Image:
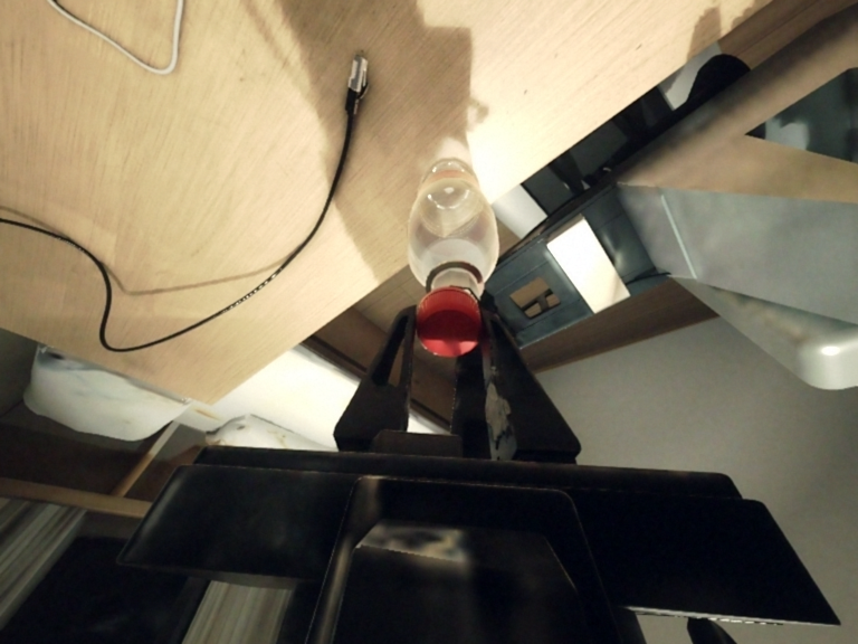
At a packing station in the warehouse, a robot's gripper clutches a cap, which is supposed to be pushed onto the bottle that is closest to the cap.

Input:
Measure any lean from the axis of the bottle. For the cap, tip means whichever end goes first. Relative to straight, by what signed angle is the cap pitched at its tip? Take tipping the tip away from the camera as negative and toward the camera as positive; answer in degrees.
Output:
-10°
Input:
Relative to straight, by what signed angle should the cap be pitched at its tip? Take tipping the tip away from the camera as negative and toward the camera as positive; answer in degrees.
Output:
+10°
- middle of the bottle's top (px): (455, 304)
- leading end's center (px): (448, 314)
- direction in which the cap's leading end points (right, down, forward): [0.05, -0.56, 0.83]
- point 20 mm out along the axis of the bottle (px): (456, 332)
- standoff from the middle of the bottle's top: 6.6 mm
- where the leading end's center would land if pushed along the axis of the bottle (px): (448, 305)
